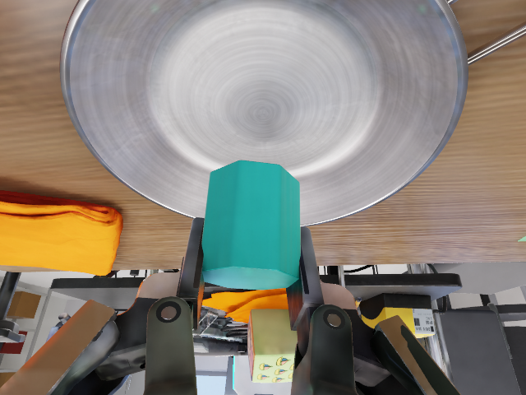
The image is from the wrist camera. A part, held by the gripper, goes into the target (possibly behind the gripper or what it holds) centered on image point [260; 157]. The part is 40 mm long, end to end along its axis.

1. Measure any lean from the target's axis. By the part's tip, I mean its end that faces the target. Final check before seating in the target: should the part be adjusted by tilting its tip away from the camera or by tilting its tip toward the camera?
It should be adjusted by tilting its tip 3° away from the camera.
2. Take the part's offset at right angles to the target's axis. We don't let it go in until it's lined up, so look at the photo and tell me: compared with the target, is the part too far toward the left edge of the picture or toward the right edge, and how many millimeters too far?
Toward the left edge, 3 mm
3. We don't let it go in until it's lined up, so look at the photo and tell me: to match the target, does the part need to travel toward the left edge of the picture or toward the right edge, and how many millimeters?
Toward the right edge, 3 mm
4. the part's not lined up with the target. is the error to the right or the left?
to the left
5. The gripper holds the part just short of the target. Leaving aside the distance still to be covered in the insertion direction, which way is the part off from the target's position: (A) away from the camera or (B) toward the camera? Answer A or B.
A
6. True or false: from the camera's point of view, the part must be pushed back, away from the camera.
False
